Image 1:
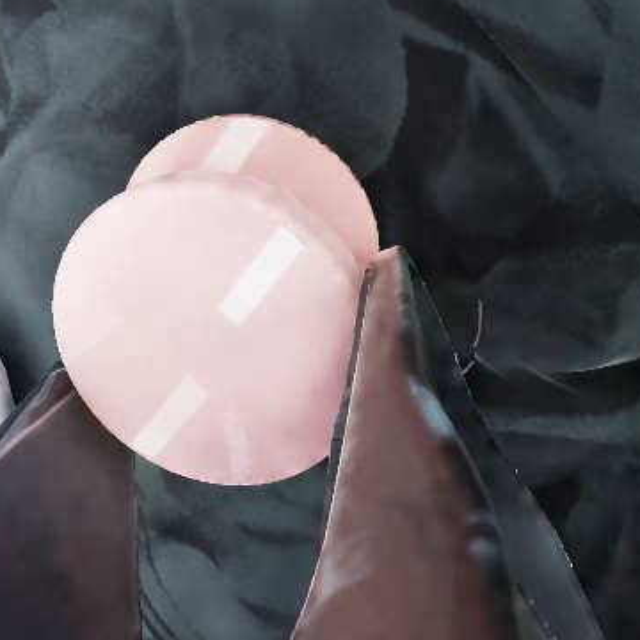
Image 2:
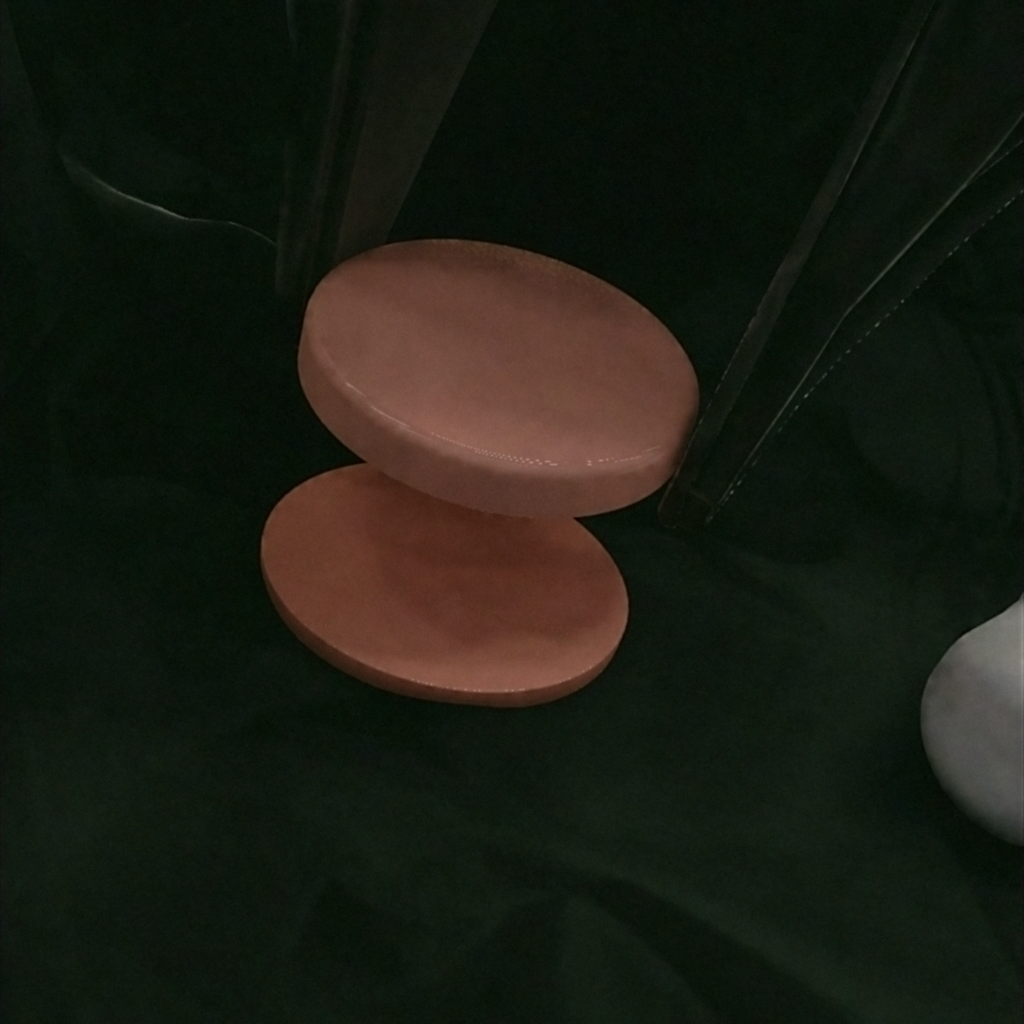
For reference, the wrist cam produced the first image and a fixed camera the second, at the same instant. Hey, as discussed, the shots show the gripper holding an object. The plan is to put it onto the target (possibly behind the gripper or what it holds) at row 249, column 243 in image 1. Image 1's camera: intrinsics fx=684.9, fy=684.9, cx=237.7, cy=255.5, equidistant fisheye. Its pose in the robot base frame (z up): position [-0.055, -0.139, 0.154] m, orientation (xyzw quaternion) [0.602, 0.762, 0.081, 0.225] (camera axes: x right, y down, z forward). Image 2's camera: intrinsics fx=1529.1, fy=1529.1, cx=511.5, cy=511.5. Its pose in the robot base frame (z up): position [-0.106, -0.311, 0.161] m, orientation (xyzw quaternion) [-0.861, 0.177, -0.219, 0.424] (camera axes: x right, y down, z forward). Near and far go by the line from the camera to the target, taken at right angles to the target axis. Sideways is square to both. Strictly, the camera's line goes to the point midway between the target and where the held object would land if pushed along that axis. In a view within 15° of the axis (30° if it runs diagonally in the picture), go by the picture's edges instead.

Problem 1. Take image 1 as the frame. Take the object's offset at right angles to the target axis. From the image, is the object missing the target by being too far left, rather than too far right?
No

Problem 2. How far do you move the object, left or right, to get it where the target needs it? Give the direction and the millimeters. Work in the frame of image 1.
3 mm left

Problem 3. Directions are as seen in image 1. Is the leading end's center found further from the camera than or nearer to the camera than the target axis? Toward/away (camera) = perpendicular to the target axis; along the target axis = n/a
Further

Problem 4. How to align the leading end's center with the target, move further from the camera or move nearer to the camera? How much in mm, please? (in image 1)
1 mm nearer

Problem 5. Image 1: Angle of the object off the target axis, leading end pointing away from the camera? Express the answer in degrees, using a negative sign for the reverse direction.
1

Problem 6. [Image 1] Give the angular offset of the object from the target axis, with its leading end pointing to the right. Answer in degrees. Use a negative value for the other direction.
5

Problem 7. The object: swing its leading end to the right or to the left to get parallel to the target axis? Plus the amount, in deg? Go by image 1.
5° left
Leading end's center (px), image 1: (214, 329)
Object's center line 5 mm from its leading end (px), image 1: (204, 342)
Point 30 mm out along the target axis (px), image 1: (201, 316)
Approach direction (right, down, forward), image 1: [0.25, -0.39, 0.89]
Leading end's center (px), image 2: (495, 389)
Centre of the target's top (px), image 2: (448, 565)
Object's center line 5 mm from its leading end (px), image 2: (503, 360)
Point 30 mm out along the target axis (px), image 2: (492, 397)
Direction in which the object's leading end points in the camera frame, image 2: [-0.23, 0.76, 0.61]
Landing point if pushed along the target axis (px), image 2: (452, 553)
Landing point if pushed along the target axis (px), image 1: (253, 261)

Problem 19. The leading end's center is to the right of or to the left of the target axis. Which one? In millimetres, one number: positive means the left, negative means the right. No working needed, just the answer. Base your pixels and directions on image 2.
0
